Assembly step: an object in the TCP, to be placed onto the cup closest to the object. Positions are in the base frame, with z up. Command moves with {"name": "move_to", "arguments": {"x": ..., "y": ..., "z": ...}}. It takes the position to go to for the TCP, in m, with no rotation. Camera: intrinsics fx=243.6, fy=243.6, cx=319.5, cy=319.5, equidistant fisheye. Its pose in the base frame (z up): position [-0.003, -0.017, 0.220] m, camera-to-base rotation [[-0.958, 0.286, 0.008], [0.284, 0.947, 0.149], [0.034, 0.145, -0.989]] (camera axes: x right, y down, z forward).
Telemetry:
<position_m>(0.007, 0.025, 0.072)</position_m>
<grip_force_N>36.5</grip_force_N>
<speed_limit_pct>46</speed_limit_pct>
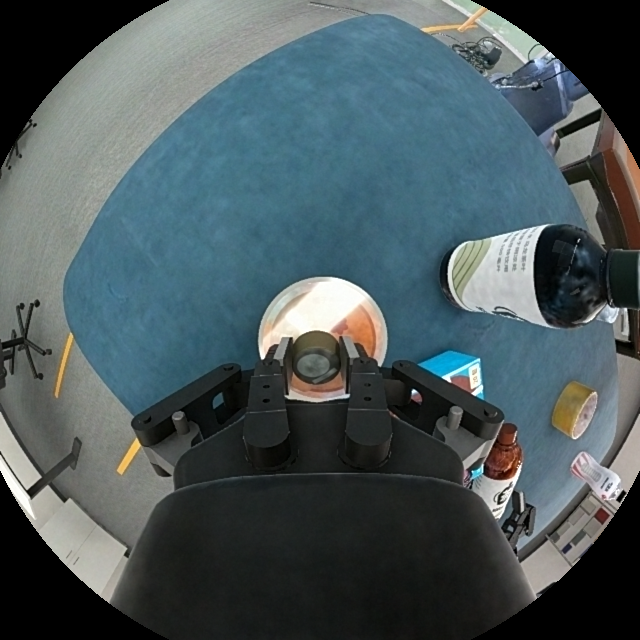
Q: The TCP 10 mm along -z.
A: {"name": "move_to", "arguments": {"x": 0.007, "y": 0.025, "z": 0.062}}
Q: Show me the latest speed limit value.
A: 46%
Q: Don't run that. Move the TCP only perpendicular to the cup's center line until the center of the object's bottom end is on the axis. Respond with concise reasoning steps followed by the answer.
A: Now at (0.007, 0.025, 0.072)
Move by (-0.004, 0.001, 0.000)
x: 0.007 - 0.004 = 0.003
y: 0.025 + 0.001 = 0.026
z: 0.072 + 0.000 = 0.072
So: {"name": "move_to", "arguments": {"x": 0.003, "y": 0.026, "z": 0.072}}
